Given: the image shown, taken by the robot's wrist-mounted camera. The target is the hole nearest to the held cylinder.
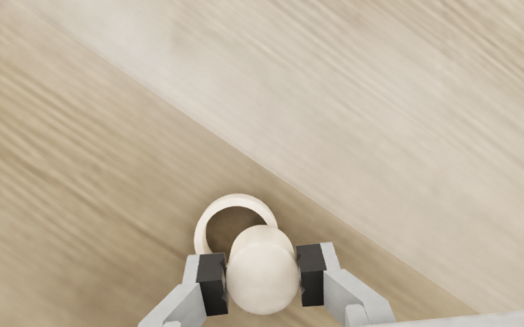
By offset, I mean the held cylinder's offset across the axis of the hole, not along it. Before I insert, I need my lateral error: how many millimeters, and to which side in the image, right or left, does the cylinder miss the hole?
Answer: 12.4 mm, right
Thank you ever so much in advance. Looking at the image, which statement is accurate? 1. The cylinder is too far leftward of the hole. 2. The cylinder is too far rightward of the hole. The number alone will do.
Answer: 2
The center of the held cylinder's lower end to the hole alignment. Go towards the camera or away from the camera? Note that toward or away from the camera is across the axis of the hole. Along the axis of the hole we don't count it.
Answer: towards
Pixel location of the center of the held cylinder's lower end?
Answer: [262, 255]
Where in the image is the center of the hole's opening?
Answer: [236, 240]
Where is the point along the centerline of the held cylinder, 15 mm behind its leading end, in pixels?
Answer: [262, 266]
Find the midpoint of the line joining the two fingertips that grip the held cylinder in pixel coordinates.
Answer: [261, 258]
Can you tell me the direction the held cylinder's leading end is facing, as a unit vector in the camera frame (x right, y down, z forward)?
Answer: [-0.01, -0.08, 1.00]
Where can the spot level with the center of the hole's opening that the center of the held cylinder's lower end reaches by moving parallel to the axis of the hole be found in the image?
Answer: [262, 253]
